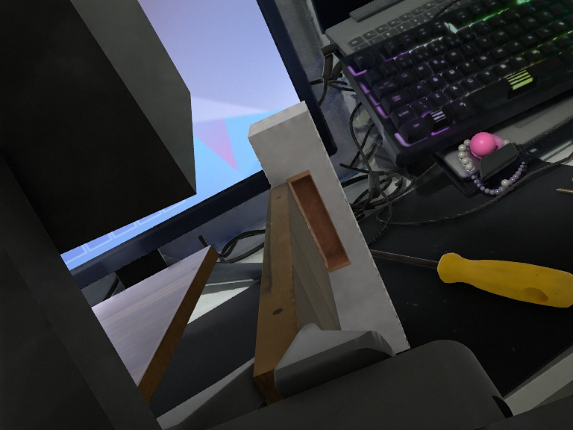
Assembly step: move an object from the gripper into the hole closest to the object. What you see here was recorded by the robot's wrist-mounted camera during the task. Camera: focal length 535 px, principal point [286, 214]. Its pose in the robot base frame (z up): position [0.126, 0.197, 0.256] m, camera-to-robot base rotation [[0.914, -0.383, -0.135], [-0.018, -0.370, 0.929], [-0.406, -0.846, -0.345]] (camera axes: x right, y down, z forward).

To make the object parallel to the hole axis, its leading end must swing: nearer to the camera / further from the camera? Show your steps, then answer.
If it were straight, the object would be seen about 24° from end-on
It's seen about 18° from end-on
Its tail end leans 24 - 18 = 6° nearer to the camera, so its leading end points further from the camera
=> Nearer
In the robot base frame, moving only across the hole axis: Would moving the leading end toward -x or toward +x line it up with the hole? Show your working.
Move to the right ≈ 13.9 mm, along [0.96, 0.00, -0.27]
Move further from the camera ≈ 0.9 mm, along [-0.27, 0.00, -0.96]
x: 13.9 × 0.96 + 0.9 × -0.27 = 13.1 mm
=> +x
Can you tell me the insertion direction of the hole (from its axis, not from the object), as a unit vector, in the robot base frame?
[0.00, 1.00, 0.00]
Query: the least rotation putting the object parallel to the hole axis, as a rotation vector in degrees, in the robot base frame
[5, 0, -2]
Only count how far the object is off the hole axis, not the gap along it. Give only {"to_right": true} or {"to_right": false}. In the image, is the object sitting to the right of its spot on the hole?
{"to_right": false}
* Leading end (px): [298, 231]
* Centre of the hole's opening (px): [319, 223]
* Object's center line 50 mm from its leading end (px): [301, 258]
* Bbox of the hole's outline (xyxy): [288, 174, 349, 269]
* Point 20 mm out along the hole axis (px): [321, 235]
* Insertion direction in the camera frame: [-0.02, -0.37, 0.93]
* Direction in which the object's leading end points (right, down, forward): [-0.01, -0.28, 0.96]
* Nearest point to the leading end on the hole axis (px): [320, 229]
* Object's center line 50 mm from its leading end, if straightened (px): [302, 267]
